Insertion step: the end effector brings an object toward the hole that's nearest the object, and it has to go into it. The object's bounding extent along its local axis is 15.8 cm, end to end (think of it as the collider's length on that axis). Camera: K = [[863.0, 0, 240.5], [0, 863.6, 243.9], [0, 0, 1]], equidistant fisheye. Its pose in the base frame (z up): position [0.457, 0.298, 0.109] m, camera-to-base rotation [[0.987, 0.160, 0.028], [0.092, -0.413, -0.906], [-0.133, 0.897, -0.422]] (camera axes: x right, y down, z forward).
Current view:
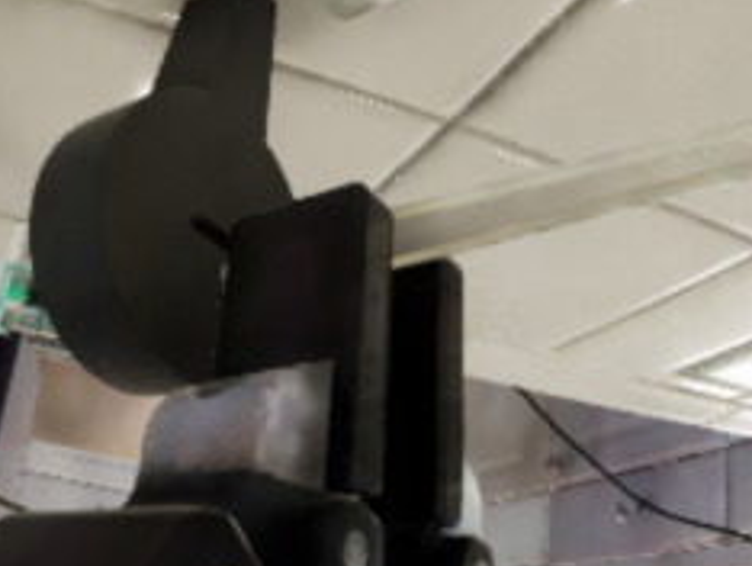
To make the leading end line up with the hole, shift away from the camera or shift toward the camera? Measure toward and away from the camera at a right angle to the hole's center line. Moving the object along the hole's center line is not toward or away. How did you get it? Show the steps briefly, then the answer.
Leading end at [226, 279], hole at [216, 235]
Gap along the axis ≈ 2.2 mm
Pushed straight in, it lands at [215, 281]
Its miss has a component of 11.1 px toward the camera
Scale that way ≈ 4.22 px/mm
Offset = 11.1 / 4.22 = 2.6 mm
Answer: Away
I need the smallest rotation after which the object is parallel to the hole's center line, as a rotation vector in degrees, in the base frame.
[1, -1, -1]
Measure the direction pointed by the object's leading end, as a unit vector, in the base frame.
[-0.70, -0.71, 0.02]
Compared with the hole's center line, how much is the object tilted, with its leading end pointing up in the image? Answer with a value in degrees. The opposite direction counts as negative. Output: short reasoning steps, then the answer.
Leading end at [226, 279]
50 mm back along its center line: [541, 203]
If it were straight, that would be at [544, 214]
The difference has a component of 10.8 px up in the image
At about 8.42 px/mm, that's 10.8 / 8.42 = 1.3 mm
Its back end leans asin(1.3 / 50) = 1° that way, so its leading end points down in the image
Answer: -1
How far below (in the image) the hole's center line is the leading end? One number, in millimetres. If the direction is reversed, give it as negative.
+6.9
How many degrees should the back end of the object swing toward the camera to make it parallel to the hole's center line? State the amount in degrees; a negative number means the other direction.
0
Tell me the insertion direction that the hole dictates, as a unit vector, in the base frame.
[-0.71, -0.70, 0.00]
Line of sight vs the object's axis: 50°
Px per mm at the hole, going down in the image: 6.5
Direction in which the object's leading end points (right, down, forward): [-0.76, 0.20, 0.62]
